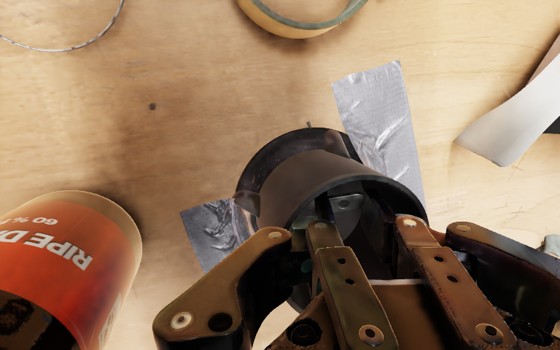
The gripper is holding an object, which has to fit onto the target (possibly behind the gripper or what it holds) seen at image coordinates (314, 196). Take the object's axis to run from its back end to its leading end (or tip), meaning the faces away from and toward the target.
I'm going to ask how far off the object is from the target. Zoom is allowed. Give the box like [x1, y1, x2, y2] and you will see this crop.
[260, 110, 380, 230]
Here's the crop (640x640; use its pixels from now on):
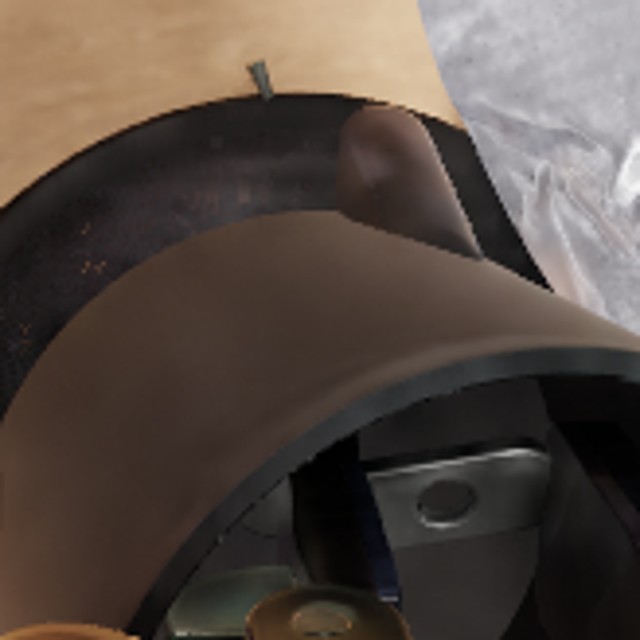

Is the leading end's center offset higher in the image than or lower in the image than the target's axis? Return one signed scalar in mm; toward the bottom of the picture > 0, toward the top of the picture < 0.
-7.8

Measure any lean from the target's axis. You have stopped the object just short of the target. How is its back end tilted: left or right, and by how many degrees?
Left, 12°

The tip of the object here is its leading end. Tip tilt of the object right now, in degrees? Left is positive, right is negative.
-12°

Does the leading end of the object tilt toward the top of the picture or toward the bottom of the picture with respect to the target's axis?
up

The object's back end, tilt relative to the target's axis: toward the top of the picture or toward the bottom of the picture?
down

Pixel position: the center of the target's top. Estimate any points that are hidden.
(287, 460)

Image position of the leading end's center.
(440, 487)

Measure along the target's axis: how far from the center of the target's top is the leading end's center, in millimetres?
33.8 mm

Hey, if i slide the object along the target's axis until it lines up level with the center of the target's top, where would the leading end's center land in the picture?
(330, 397)

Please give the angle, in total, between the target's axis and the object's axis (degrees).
18°
